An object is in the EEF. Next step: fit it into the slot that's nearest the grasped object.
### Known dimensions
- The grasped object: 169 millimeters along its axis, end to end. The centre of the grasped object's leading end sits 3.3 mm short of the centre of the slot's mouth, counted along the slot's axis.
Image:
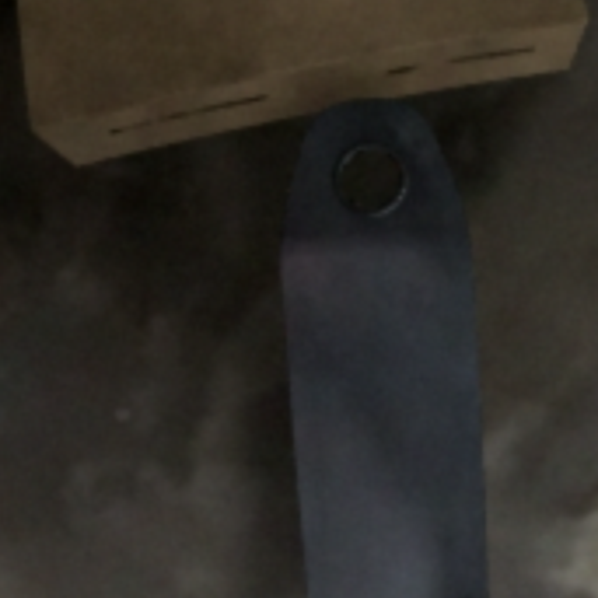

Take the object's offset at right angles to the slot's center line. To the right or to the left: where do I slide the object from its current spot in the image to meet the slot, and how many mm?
To the right, 12.8 mm
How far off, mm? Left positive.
12.8 mm
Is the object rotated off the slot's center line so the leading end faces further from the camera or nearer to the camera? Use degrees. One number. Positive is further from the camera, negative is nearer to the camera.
-10
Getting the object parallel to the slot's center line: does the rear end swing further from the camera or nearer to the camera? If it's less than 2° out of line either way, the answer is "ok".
nearer
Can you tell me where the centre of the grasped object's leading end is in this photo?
(365, 98)
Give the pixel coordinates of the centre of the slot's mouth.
(454, 61)
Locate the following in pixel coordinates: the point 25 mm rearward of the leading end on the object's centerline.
(377, 281)
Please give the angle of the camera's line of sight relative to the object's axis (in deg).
81
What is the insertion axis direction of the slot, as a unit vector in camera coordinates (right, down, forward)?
[-0.18, -0.98, -0.02]
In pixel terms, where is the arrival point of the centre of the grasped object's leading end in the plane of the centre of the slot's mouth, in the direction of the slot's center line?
(360, 76)
